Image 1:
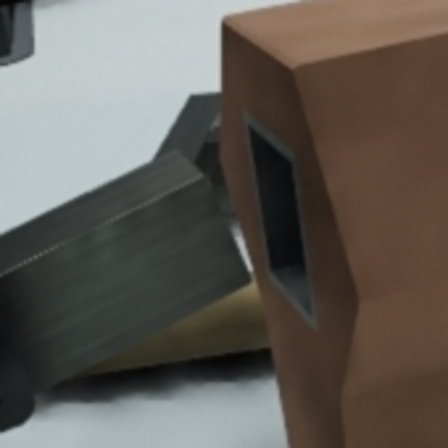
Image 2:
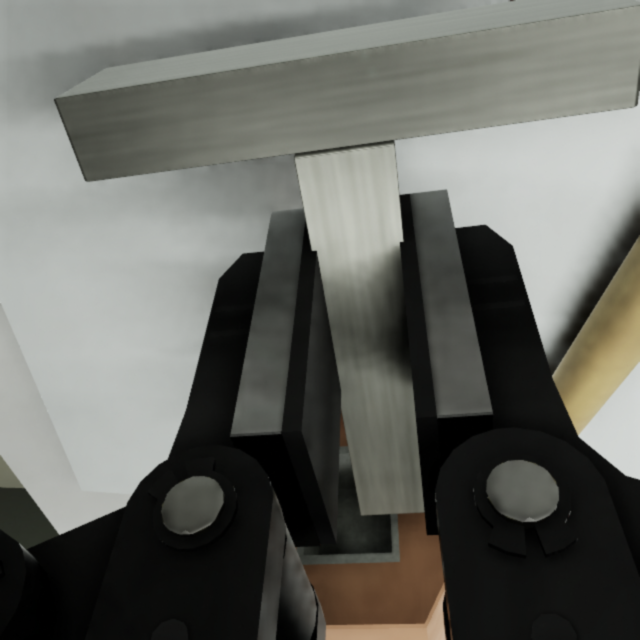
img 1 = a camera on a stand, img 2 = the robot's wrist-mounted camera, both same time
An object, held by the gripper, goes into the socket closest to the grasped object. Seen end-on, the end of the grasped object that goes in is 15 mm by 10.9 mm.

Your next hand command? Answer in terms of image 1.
Swing the object's rear end 12° up in the image and 5° toward the camera, pivoting on its leading end. Shift the object 3 mm down in the image and 8 mm toward the camera. Then slide it straight in.
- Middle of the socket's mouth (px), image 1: (280, 220)
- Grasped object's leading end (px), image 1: (217, 214)
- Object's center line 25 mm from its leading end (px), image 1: (26, 309)
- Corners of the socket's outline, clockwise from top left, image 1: (247, 123), (291, 162), (313, 319), (270, 270)
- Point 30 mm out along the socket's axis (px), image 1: (19, 288)
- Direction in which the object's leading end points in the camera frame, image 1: [0.86, -0.47, 0.17]
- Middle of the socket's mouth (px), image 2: (347, 500)
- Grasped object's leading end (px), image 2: (393, 479)
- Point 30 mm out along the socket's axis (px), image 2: (318, 400)
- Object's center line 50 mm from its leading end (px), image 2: (356, 203)
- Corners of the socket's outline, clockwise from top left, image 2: (309, 455), (387, 451), (392, 552), (303, 555)
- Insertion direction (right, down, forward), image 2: [0.17, 0.68, 0.71]
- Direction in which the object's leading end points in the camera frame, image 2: [0.16, 0.83, 0.54]
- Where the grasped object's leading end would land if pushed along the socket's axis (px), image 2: (396, 493)
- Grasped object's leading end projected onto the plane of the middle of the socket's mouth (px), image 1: (257, 204)
